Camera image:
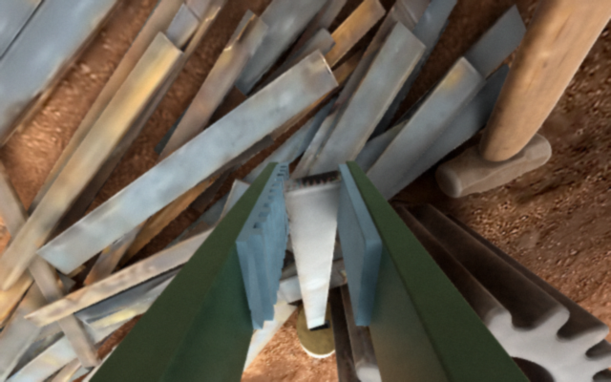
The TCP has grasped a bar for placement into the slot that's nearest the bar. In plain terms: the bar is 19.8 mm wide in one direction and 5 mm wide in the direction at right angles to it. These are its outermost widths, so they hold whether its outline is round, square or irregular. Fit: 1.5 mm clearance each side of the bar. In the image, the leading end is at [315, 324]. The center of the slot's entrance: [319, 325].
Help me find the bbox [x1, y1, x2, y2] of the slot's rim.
[310, 320, 329, 330]

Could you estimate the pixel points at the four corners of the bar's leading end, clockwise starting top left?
[306, 324], [323, 319], [324, 324], [307, 329]

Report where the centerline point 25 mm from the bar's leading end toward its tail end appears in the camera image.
[315, 319]

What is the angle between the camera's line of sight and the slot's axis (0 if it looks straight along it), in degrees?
11

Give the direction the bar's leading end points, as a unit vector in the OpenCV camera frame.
[0.04, 0.67, 0.74]

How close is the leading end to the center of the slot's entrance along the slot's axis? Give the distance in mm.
Unclear from nearly end-on: probably 1 to 32 mm. A side view would help.

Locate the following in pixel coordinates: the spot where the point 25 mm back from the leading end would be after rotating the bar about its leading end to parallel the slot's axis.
[315, 319]

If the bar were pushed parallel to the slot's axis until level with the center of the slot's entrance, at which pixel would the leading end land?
[315, 325]

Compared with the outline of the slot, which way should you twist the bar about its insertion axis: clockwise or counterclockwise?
Twist it clockwise.

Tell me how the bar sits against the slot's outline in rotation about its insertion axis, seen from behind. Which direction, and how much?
Counterclockwise, 7 degrees

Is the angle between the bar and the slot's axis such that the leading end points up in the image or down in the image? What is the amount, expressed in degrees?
1° up

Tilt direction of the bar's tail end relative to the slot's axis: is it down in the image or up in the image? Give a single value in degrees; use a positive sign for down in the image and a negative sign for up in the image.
+1

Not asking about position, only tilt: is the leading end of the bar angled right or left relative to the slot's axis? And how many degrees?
1° right

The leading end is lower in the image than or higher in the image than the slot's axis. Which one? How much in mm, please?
0 mm

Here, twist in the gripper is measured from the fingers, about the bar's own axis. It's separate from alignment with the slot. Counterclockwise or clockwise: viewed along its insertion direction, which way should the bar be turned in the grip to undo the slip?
It should be turned clockwise in the grip.

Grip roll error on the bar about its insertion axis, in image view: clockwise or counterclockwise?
counterclockwise
